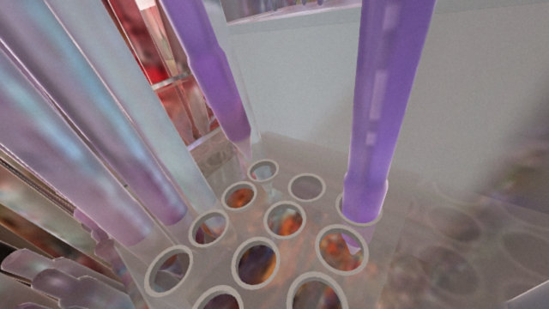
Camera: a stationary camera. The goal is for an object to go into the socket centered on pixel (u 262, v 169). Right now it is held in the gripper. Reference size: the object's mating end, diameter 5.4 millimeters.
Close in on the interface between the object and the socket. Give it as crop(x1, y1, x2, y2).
crop(210, 90, 310, 190)
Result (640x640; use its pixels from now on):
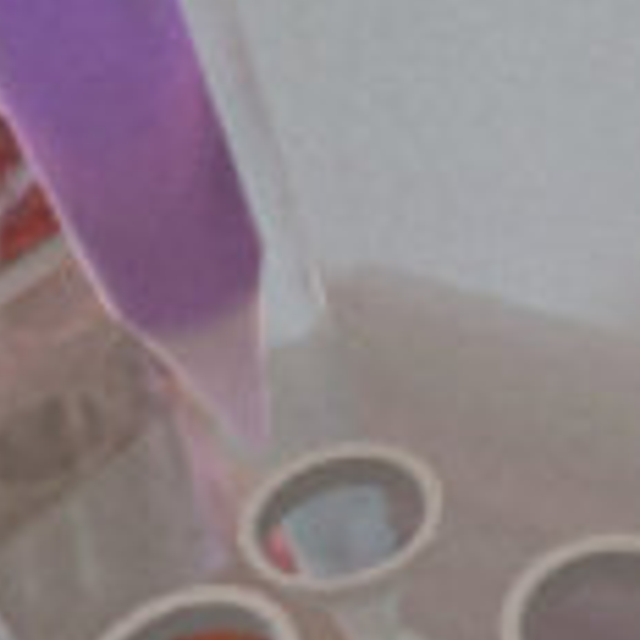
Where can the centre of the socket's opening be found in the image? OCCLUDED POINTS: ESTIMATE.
(339, 511)
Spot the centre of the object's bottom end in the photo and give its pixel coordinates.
(261, 450)
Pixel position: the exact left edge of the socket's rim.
(254, 537)
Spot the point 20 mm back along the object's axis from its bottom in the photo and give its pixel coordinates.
(159, 217)
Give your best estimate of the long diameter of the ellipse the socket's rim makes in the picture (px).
176
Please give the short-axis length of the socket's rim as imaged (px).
117
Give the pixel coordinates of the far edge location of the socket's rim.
(321, 458)
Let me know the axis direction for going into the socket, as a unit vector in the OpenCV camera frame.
[0.17, 0.77, 0.62]
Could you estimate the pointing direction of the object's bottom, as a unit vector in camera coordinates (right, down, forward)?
[0.22, 0.70, 0.68]
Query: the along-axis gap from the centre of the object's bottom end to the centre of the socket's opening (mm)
0.9
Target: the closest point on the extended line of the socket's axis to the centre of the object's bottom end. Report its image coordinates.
(336, 502)
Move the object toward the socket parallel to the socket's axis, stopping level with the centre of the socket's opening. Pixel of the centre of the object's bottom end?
(264, 459)
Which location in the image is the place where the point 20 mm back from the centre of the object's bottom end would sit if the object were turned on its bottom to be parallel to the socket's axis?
(180, 199)
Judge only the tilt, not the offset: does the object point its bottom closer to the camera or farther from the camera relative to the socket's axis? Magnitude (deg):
4 degrees farther
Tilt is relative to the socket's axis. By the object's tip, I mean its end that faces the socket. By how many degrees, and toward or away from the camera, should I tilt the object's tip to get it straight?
4 degrees, toward the camera.
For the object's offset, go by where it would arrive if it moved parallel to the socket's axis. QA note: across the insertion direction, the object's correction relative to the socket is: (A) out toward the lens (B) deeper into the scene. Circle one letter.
A
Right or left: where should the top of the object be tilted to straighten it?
right
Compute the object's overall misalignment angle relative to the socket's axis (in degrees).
6
